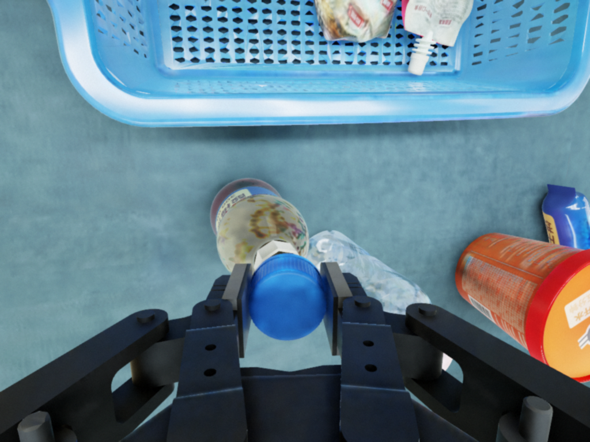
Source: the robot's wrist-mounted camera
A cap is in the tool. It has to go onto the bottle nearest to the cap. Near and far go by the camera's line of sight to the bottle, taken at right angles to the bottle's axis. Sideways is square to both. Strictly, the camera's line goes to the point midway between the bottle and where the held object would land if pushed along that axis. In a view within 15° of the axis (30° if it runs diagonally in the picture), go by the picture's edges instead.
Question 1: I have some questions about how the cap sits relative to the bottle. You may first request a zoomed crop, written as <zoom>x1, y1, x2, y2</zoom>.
<zoom>220, 210, 360, 350</zoom>
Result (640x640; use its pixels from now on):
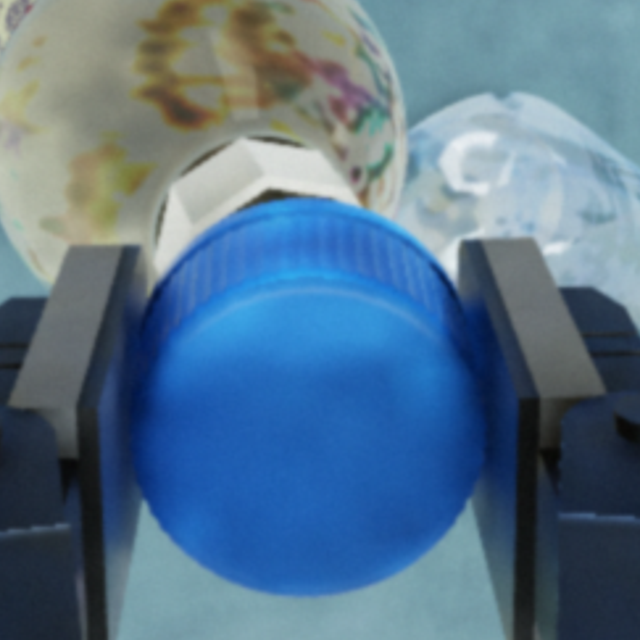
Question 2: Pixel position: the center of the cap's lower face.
(304, 354)
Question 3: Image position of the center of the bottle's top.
(283, 281)
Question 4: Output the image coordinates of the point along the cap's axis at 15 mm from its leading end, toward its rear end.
(308, 428)
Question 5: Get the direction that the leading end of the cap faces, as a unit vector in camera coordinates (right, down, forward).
[-0.05, -0.23, 0.97]
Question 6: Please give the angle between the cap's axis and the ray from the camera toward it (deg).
24°
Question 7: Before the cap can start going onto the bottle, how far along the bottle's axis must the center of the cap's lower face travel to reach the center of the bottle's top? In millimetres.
30.7 mm
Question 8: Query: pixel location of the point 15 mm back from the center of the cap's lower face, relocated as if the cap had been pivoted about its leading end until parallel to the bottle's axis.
(344, 425)
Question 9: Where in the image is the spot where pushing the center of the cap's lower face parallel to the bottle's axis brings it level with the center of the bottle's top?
(240, 243)
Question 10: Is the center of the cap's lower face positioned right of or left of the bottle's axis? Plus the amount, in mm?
left, 2.0 mm
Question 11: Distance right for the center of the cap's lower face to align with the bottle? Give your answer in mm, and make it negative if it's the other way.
+2.0
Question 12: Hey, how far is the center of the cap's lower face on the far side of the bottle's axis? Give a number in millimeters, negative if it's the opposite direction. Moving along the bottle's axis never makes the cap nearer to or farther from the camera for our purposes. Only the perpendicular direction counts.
-6.6
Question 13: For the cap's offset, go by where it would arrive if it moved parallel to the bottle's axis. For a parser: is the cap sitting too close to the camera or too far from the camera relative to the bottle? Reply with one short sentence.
It is too close to the camera.
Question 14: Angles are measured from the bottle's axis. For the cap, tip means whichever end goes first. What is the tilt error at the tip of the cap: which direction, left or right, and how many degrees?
Right, 10°
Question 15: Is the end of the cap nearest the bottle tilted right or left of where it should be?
right
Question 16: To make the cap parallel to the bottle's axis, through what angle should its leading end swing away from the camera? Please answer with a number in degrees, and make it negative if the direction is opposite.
-6
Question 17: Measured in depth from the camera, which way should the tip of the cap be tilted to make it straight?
Toward the camera
